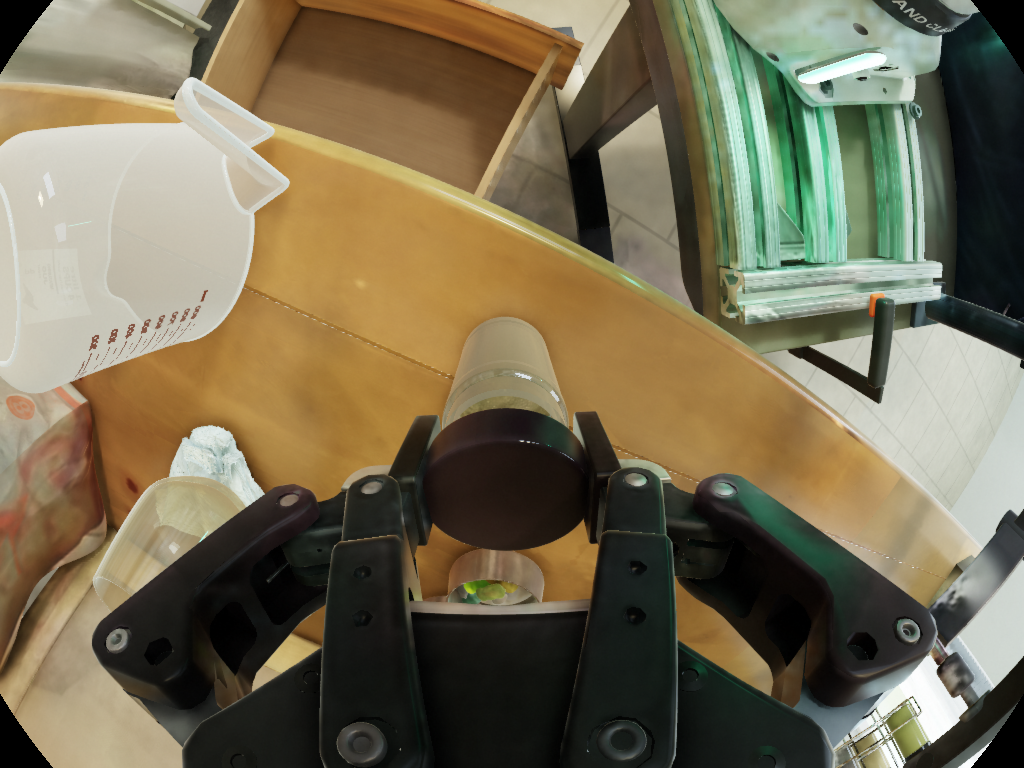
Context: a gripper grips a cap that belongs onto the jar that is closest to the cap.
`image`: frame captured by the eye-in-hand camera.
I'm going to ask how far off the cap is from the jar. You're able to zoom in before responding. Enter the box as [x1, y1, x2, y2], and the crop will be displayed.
[390, 360, 660, 630]
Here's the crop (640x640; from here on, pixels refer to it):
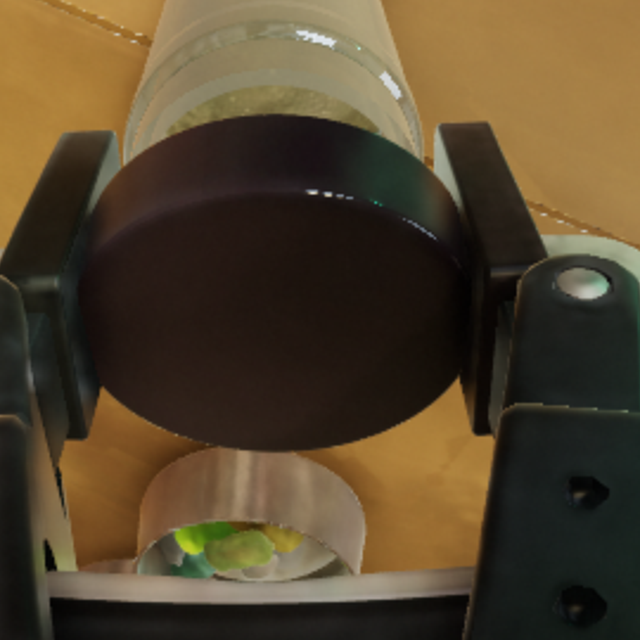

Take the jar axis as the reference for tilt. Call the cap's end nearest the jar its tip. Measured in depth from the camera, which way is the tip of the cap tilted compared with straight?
Toward the camera
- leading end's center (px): (276, 264)
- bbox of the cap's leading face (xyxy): [86, 112, 466, 379]
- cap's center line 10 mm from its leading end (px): (275, 329)
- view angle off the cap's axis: 45.7°
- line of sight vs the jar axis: 31.0°
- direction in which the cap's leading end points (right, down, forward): [-0.01, -0.55, 0.83]
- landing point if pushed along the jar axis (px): (275, 208)
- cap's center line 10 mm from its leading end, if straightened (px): (276, 316)
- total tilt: 11.5°
